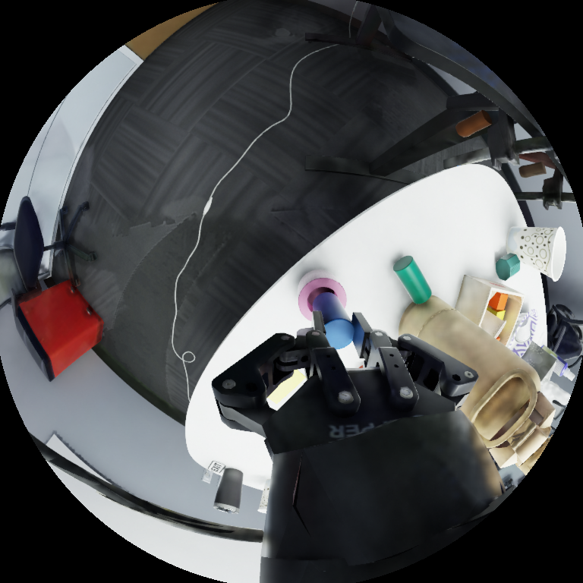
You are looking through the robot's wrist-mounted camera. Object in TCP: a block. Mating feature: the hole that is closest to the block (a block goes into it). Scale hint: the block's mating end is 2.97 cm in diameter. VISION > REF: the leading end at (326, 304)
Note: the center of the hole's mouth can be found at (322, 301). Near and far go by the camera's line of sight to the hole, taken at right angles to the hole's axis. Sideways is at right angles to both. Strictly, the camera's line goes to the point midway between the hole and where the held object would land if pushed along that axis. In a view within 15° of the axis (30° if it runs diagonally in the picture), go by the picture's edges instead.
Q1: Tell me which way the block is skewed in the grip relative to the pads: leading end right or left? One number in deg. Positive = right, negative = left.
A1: -3
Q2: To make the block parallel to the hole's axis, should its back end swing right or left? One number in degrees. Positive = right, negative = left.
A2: 0
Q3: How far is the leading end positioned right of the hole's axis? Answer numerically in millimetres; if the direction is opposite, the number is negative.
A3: 2.3
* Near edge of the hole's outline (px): (317, 287)
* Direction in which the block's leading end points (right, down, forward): [0.01, -0.33, 0.94]
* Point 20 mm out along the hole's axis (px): (325, 309)
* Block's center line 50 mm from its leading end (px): (334, 328)
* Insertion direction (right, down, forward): [0.02, -0.31, 0.95]
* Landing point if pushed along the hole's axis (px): (325, 303)
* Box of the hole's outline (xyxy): [307, 287, 338, 315]
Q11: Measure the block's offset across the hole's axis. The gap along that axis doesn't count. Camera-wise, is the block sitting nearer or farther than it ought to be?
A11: farther
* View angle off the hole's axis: 22 degrees
